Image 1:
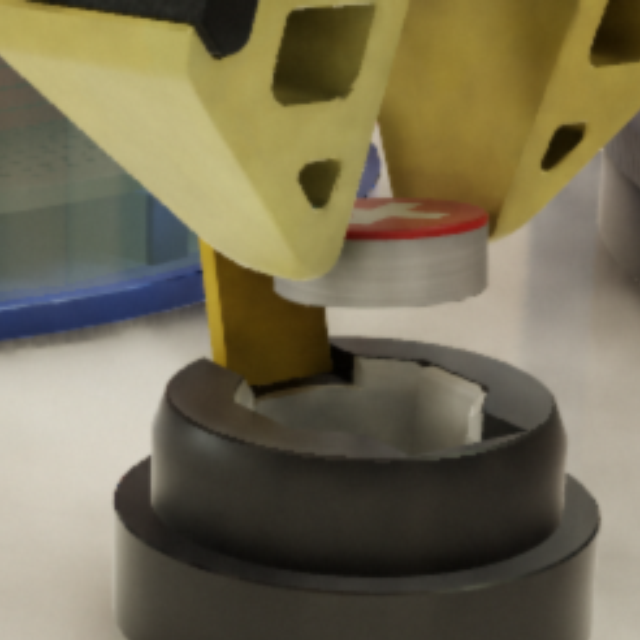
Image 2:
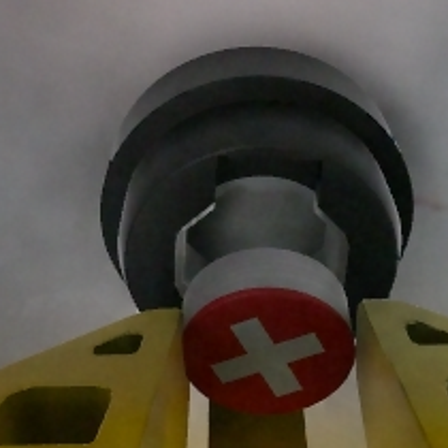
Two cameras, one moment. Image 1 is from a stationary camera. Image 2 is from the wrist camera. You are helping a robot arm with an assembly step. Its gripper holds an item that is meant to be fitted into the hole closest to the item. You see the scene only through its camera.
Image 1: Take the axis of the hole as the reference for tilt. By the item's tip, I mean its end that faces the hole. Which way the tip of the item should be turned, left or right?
It should be turned to the left.
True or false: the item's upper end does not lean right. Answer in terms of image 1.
true
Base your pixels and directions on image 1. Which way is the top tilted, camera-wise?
Away from the camera.
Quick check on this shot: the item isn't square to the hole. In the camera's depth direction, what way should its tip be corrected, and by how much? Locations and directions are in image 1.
Away from the camera, 5°
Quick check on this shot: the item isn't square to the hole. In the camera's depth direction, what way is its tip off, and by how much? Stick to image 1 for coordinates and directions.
Toward the camera, 5°
